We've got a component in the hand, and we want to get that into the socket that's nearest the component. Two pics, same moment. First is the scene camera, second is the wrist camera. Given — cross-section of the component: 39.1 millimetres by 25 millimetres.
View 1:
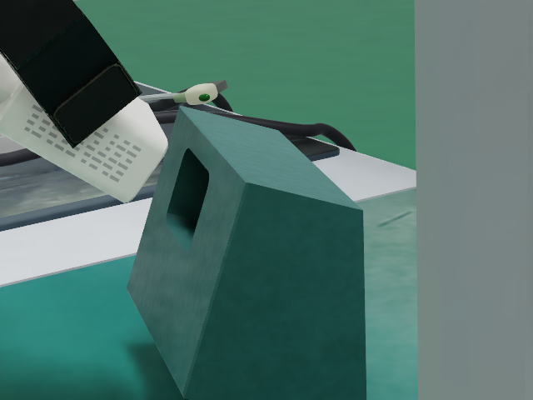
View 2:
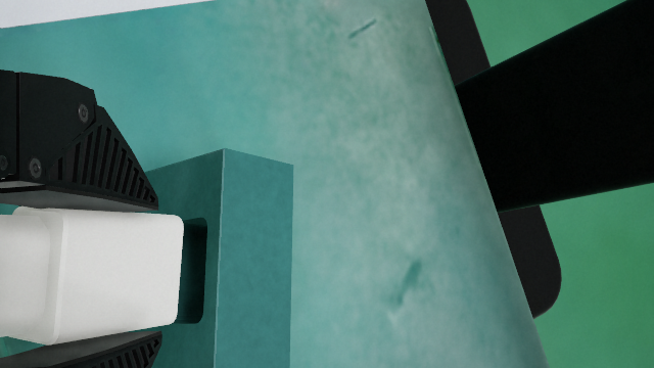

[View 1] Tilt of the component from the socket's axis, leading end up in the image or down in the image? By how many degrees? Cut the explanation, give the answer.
Down, 15°

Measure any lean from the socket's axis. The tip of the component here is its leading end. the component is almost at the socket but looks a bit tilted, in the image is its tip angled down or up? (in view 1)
its tip is angled down.

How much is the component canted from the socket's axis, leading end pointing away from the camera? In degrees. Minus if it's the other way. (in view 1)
10

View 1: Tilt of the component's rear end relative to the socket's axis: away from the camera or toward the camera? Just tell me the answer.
Toward

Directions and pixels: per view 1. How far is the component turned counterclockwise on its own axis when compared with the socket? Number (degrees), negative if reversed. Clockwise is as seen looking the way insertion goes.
-8

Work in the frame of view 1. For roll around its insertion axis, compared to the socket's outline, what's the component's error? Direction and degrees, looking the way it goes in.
Clockwise 8°

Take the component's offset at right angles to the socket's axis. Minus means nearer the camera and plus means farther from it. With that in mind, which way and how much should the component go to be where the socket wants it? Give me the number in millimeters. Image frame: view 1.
+3 mm

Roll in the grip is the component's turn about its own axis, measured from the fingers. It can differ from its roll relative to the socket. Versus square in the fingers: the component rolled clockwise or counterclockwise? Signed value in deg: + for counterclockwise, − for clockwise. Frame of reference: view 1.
-8
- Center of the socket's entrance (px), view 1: (187, 198)
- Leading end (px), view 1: (138, 153)
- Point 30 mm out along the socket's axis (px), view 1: (99, 178)
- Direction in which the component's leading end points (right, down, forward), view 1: [0.78, 0.46, 0.44]
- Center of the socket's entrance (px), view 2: (185, 270)
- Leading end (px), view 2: (155, 267)
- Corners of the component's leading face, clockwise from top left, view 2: (134, 212), (186, 215), (178, 325), (126, 316)
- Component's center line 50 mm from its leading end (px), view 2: (37, 273)
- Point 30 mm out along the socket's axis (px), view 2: (115, 265)
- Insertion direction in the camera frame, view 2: [0.69, 0.16, 0.70]
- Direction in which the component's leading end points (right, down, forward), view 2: [0.45, 0.08, 0.89]
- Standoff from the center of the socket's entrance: 20 mm
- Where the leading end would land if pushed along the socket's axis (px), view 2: (201, 270)
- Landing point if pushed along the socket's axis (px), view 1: (196, 167)
